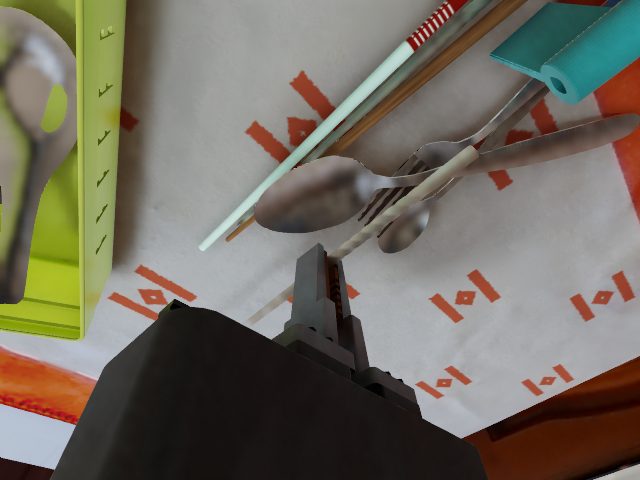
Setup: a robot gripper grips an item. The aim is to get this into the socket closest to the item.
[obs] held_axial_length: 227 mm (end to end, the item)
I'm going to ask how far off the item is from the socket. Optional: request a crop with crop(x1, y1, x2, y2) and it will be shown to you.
crop(390, 0, 610, 220)
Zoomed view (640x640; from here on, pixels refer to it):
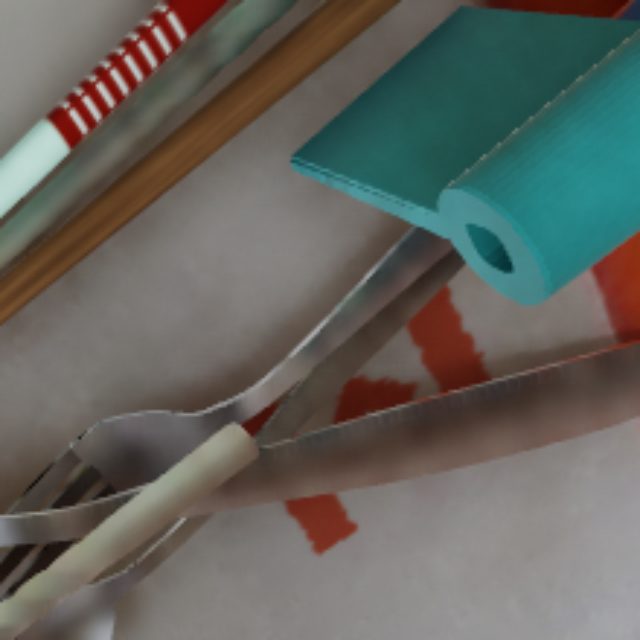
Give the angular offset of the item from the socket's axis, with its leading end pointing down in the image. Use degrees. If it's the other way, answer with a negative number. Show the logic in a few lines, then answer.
Leading end at (248, 436)
30 mm back along its center line: (70, 571)
If it were straight, that would be at (72, 573)
The difference has a component of 2.7 px up in the image
At about 6.69 px/mm, that's 2.7 / 6.69 = 0.4 mm
Its rear end leans asin(0.4 / 30) = 1° that way, so its leading end points down in the image
=> 1
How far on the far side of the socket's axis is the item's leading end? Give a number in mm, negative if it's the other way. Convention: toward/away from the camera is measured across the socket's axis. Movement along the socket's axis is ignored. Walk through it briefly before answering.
Leading end at (248, 436), socket at (489, 248)
Gap along the axis ≈ 33.1 mm
Pushed straight in, it lands at (477, 256)
Its miss has a component of 14.8 px farther from the camera
Scale that way ≈ 3.06 px/mm
Offset = 14.8 / 3.06 = 4.8 mm
=> 4.8
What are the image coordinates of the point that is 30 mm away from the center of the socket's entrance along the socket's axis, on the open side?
(272, 418)
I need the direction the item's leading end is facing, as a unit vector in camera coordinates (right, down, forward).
[0.72, -0.58, -0.37]
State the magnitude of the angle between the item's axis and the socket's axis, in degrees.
1°
